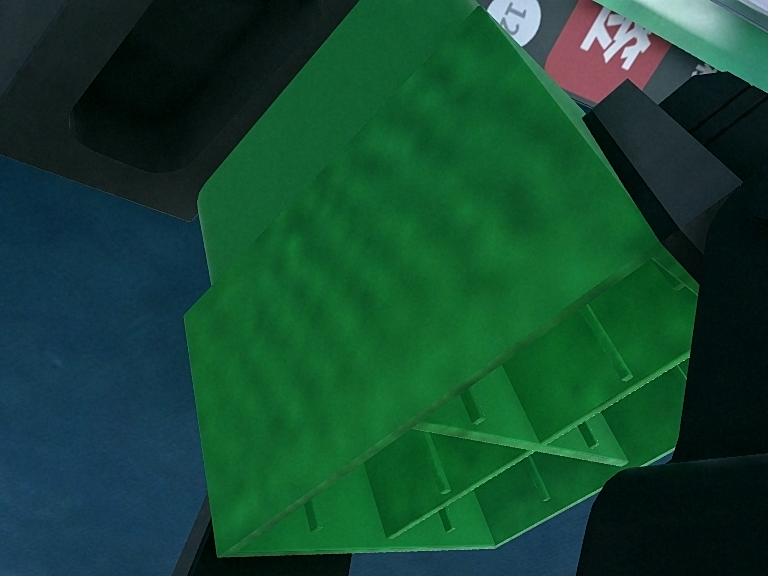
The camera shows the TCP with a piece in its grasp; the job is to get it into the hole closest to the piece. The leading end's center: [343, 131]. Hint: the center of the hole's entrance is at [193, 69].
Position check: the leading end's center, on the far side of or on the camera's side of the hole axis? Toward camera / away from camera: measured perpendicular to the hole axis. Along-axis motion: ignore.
camera's side

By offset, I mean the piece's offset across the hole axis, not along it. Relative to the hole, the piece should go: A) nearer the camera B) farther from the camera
B

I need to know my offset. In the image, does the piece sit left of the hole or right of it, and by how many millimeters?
Right of it, 23 mm

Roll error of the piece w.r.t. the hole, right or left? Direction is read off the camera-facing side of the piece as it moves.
left

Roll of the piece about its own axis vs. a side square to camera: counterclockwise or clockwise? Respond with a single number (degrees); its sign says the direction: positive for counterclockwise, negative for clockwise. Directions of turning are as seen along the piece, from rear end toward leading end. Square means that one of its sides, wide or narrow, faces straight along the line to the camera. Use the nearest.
29

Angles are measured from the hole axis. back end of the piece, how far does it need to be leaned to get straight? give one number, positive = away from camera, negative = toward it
+5°

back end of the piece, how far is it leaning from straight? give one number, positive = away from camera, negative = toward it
-5°

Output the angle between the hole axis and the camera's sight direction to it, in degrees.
37

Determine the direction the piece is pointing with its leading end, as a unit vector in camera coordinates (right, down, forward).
[-0.29, -0.76, 0.58]

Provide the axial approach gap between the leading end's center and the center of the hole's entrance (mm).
37

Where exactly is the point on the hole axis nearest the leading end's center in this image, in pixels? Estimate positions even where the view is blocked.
[226, 200]

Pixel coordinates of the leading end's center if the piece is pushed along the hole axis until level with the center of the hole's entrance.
[292, 5]

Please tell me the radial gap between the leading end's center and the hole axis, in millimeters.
25
